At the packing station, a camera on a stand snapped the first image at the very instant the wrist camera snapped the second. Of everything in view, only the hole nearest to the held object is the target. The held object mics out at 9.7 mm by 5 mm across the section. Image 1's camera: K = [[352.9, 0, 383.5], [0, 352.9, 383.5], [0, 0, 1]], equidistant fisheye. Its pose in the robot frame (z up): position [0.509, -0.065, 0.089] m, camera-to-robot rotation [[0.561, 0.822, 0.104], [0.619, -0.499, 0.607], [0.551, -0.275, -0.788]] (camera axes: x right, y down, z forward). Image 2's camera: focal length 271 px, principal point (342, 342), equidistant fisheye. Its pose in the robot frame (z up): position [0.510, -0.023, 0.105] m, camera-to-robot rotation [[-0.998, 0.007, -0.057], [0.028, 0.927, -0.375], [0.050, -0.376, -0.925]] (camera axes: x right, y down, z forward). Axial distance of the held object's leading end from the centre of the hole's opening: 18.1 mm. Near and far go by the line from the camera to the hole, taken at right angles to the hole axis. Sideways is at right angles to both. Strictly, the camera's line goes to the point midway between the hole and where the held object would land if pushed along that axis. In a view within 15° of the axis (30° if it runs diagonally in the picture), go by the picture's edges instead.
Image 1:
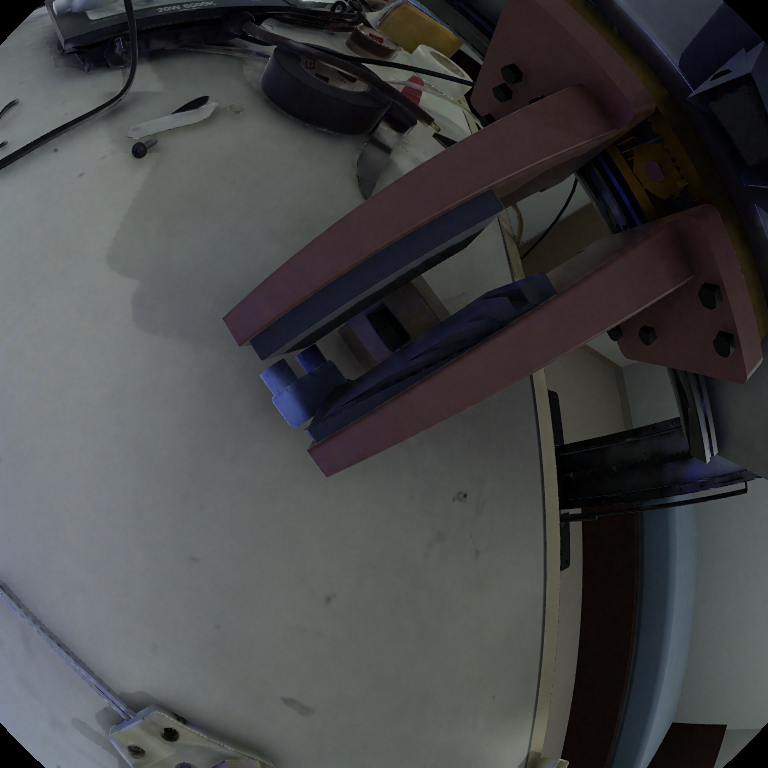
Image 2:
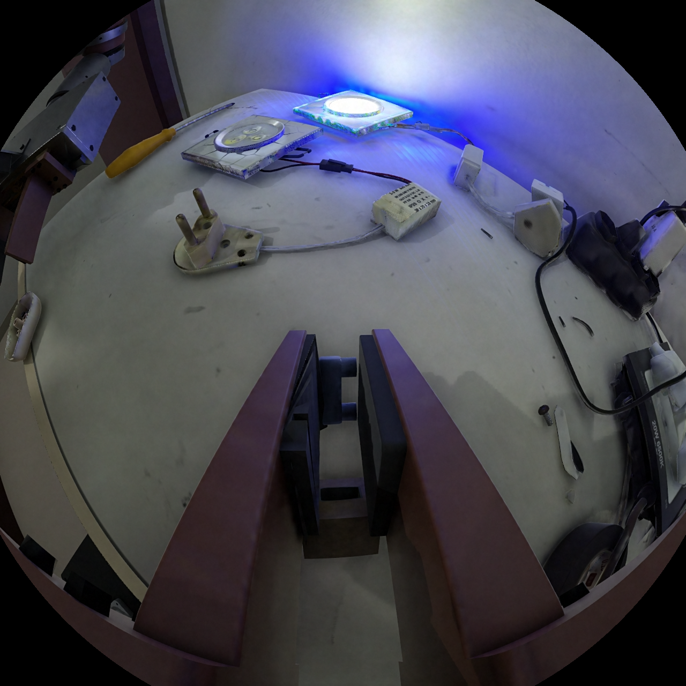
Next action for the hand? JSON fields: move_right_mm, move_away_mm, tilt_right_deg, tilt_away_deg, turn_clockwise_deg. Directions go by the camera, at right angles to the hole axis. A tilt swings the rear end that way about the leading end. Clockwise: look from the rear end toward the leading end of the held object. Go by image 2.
{"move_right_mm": 0.2, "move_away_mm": -8.2, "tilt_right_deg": 1, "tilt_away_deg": 7, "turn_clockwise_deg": -2}
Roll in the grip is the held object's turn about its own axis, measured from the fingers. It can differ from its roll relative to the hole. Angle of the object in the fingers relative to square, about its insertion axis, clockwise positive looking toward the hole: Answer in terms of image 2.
-3°
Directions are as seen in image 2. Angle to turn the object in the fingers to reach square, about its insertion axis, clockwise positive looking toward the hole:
+3°
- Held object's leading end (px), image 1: (326, 367)
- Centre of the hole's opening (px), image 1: (388, 327)
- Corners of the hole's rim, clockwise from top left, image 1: (364, 316), (383, 301), (412, 339), (392, 353)
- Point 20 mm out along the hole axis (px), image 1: (354, 348)
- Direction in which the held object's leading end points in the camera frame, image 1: [0.20, -0.28, 0.94]
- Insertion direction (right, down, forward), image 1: [0.30, -0.32, 0.90]
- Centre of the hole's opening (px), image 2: (339, 493)
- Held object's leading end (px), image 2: (338, 422)
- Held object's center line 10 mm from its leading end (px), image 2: (337, 388)
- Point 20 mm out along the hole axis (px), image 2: (339, 427)
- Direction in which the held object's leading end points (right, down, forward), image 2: [0.02, 0.98, 0.20]
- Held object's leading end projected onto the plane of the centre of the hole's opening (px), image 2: (339, 477)
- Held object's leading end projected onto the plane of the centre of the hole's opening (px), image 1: (360, 346)
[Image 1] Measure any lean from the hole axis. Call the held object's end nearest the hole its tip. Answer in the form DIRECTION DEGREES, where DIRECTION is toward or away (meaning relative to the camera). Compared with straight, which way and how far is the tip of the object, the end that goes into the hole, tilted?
away 7
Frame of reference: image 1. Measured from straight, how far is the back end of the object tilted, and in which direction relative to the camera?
7°, toward the camera
